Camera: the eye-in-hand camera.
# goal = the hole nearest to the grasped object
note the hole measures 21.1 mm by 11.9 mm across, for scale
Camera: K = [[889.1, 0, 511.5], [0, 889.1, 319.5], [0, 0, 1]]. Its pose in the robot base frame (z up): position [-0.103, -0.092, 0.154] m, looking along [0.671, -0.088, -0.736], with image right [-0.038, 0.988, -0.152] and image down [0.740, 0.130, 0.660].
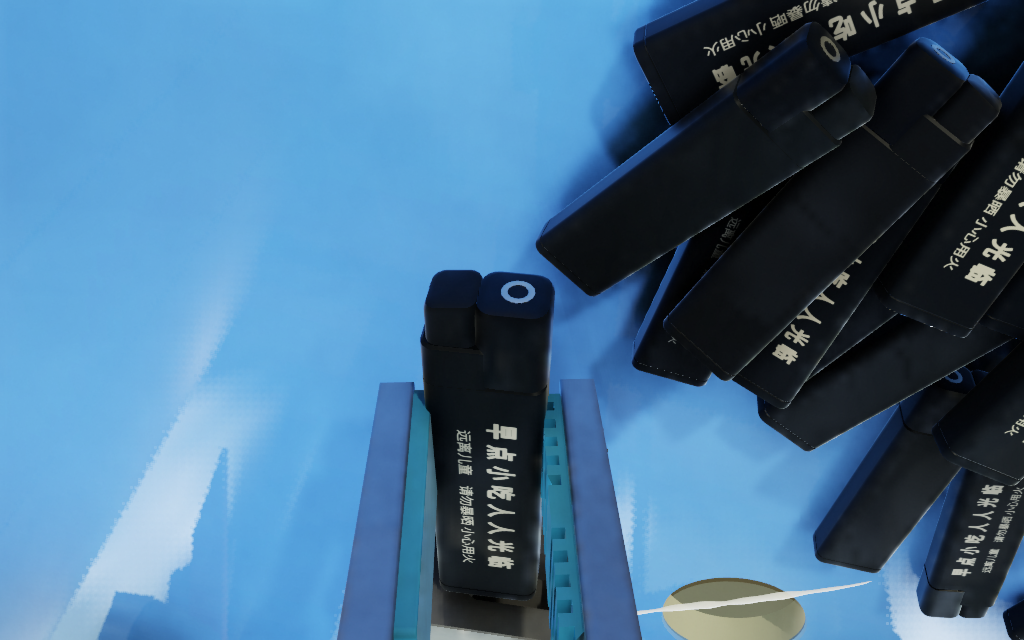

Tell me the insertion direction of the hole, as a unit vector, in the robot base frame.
[0.98, 0.00, -0.22]

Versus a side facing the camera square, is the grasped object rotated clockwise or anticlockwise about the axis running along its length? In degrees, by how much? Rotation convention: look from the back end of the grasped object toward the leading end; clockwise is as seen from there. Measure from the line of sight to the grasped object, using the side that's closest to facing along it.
9° clockwise

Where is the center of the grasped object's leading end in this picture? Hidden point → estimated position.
[489, 575]

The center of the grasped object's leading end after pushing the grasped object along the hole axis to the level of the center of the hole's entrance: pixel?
[490, 579]

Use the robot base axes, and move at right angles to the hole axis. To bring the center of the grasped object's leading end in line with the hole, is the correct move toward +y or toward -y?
+y

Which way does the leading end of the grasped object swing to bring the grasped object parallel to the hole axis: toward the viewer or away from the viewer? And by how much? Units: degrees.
12° away

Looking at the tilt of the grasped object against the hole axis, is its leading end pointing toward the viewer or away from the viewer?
Toward

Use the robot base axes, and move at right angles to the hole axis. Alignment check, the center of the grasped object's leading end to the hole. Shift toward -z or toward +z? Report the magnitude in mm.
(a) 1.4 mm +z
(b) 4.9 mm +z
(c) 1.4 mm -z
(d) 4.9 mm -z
c

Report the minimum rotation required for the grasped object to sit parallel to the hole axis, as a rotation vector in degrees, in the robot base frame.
[0, 12, -2]

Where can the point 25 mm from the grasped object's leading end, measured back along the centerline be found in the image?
[489, 503]

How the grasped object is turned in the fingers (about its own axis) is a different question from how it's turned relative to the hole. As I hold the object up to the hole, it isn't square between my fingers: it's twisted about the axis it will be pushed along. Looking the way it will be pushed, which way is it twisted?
Clockwise

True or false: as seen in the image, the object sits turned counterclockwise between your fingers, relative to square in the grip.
False

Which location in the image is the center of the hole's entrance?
[519, 577]

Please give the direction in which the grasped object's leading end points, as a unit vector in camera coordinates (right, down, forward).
[-0.01, 0.74, 0.67]

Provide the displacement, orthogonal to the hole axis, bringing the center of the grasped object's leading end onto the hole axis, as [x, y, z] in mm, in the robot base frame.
[-0.3, 6.0, -1.4]

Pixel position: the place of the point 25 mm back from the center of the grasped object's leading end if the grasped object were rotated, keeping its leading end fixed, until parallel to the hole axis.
[487, 528]

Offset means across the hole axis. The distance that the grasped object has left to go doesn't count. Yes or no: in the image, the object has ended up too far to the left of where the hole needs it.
Yes
